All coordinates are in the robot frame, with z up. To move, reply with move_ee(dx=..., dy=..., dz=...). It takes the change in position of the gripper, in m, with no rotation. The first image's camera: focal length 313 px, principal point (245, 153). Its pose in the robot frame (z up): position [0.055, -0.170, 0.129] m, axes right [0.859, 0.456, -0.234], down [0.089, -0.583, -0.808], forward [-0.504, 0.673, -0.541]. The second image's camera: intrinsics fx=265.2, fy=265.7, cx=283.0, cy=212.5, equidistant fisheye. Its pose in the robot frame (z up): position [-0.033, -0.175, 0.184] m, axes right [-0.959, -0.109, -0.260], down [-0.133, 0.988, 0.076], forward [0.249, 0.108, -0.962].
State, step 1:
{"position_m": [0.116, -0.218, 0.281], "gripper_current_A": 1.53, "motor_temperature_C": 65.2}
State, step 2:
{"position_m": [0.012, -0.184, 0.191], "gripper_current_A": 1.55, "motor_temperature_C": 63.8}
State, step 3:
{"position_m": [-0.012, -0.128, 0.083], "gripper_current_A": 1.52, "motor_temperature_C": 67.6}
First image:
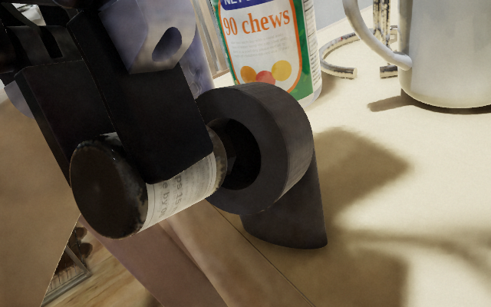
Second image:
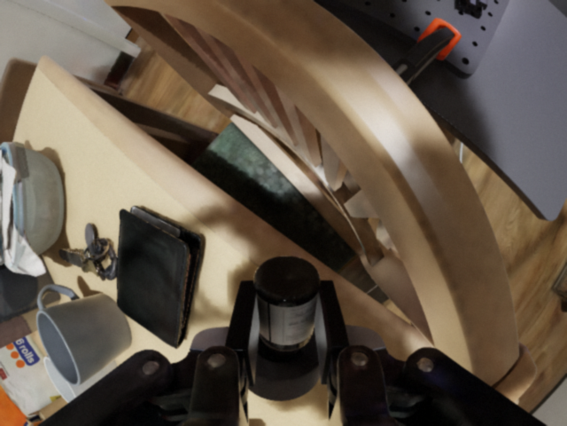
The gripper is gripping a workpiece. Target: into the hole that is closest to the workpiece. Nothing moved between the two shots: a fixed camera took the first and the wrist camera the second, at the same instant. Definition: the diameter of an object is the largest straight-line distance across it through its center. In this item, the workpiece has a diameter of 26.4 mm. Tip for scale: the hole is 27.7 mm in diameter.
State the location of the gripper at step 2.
[0.012, -0.184, 0.191]
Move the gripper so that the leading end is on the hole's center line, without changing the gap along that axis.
move_ee(dx=0.003, dy=-0.001, dz=-0.001)
